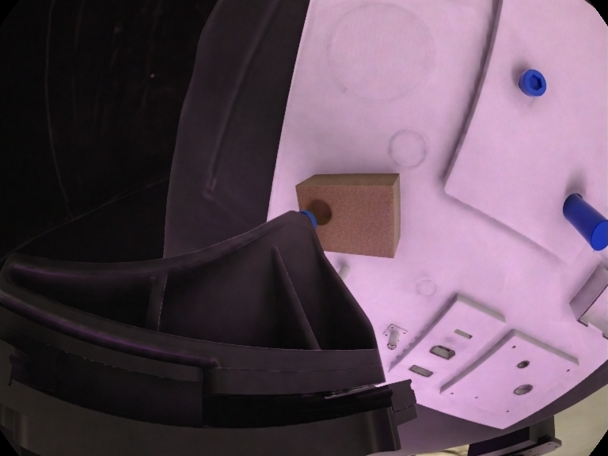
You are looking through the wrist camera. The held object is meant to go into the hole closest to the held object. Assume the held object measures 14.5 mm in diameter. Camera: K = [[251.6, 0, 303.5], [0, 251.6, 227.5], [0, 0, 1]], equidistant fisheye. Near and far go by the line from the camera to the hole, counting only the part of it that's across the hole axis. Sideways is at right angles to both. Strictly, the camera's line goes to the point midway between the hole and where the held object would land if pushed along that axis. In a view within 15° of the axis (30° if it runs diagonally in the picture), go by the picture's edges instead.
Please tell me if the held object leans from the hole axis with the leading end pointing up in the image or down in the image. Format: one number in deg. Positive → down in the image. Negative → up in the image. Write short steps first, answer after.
Leading end at x=306, y=223
10 mm back along its center line: x=294, y=227
If it were straight, that would be at x=297, y=230
The difference has a component of 4.5 px up in the image
At about 1.94 px/mm, that's 4.5 / 1.94 = 2.3 mm
Its rear end leans asin(2.3 / 10) = 13° that way, so its leading end points down in the image
Answer: 13

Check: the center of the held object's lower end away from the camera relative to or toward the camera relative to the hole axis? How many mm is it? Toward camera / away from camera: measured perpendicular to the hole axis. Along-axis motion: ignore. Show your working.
Leading end at x=306, y=223, hole at x=318, y=212
Gap along the axis ≈ 15.5 mm
Pushed straight in, it lands at x=317, y=212
Its miss has a component of 0.5 px away from the camera
Scale that way ≈ 1.4 px/mm
Offset = 0.5 / 1.4 = 0.4 mm
Answer: 0.4 mm away
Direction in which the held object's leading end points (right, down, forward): [0.60, -0.24, 0.76]
